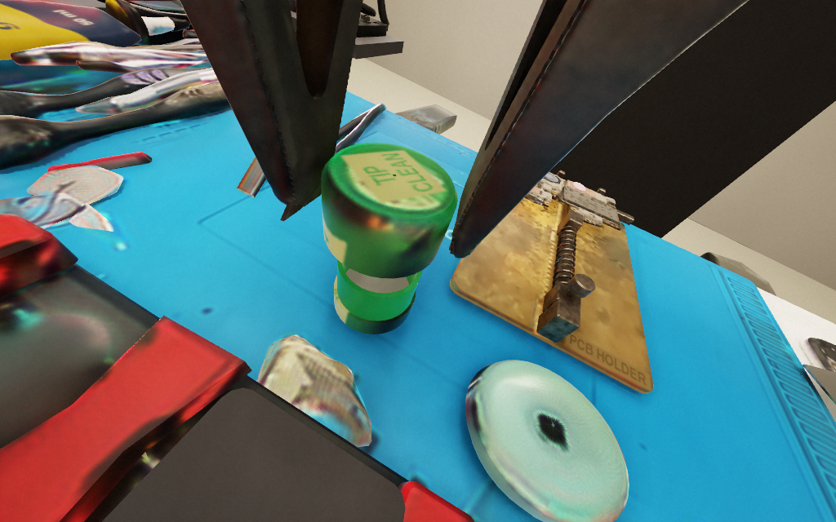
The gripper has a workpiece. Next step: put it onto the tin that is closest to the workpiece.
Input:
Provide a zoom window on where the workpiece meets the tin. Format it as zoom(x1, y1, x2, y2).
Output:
zoom(250, 140, 490, 380)
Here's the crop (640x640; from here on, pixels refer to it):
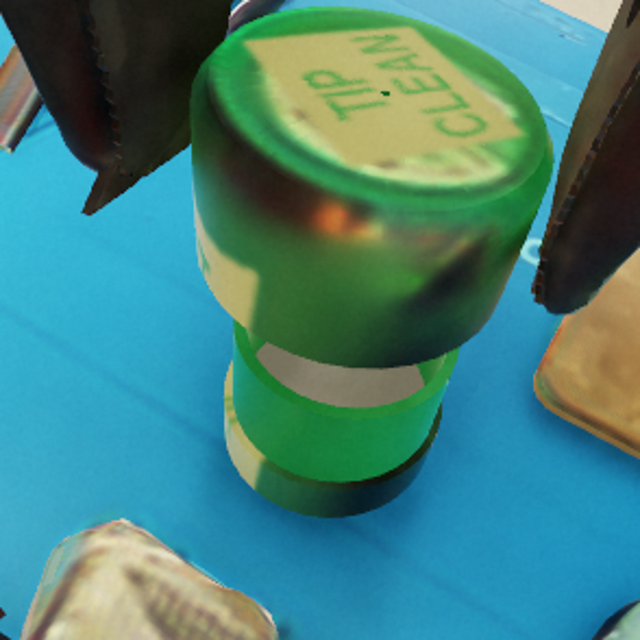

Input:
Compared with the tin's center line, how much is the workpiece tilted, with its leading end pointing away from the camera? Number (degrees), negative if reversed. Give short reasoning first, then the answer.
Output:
If it were straight, the workpiece would be seen about 47° from end-on
It's seen about 46° from end-on
Its top leans 47 - 46 = 1° nearer to the camera, so its leading end points further from the camera
Final answer: +1

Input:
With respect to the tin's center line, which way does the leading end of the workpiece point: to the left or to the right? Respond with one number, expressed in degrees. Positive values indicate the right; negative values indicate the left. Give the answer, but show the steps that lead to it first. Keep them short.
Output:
Leading end at (357, 244)
10 mm back along its center line: (373, 162)
If it were straight, that would be at (373, 161)
The difference has a component of 0.0 px to the right
At about 11.58 px/mm, that's 0.0 / 11.58 = 0.0 mm
Its top leans asin(0.0 / 10) = 0° that way
Final answer: 0

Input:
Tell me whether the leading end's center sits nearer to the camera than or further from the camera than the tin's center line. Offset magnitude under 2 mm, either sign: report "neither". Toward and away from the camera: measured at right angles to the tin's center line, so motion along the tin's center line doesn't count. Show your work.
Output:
Leading end at (357, 244), tin at (350, 323)
Gap along the axis ≈ 15.3 mm
Pushed straight on, it lands at (339, 341)
Its miss has a component of 20.3 px nearer to the camera
Scale that way ≈ 6.67 px/mm
Offset = 20.3 / 6.67 = 3.0 mm
Final answer: Nearer

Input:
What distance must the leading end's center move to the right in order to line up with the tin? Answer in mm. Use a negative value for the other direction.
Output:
+0.9

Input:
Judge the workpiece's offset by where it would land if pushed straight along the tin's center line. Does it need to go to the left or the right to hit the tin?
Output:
right
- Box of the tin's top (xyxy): [233, 245, 459, 418]
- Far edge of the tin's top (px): (365, 247)
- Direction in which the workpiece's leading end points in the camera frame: [-0.23, 0.63, 0.75]
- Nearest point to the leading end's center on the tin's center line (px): (370, 225)
